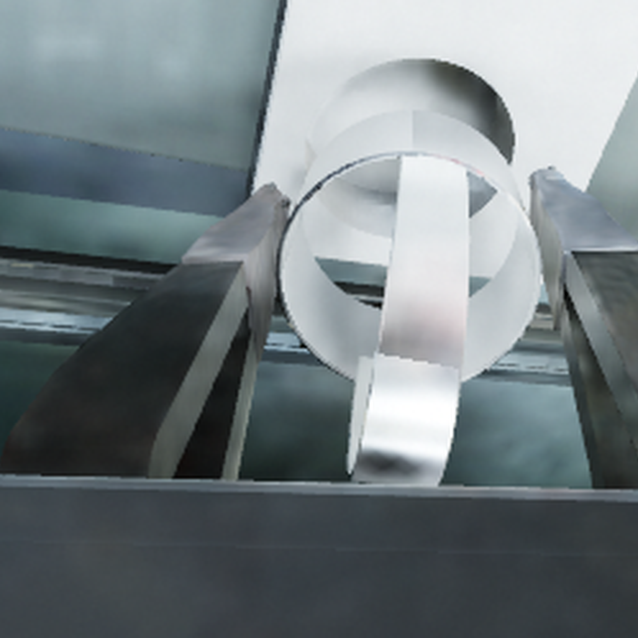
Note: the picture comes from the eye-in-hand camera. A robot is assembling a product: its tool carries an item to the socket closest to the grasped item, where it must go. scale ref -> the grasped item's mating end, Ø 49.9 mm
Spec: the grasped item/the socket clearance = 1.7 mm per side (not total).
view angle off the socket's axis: 33 degrees
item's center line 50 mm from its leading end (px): [406, 328]
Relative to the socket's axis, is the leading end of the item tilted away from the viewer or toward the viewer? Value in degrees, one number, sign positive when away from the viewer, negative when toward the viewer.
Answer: +16
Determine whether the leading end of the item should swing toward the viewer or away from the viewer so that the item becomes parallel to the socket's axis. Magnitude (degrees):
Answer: toward, 16 degrees
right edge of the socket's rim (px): [514, 131]
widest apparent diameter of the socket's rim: 212 px
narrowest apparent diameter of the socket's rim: 177 px
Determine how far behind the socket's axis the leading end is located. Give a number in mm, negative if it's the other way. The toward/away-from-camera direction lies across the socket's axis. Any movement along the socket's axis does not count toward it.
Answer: -1
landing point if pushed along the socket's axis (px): [396, 153]
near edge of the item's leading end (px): [388, 111]
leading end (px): [409, 218]
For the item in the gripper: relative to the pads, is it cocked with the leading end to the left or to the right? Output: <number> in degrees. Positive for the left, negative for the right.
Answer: 0
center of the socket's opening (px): [411, 154]
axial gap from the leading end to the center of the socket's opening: 27 mm
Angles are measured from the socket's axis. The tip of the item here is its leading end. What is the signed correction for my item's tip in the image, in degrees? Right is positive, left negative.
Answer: -5°
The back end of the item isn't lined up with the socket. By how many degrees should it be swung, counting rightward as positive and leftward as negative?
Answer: +5°
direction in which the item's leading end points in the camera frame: [0.02, -0.35, 0.94]
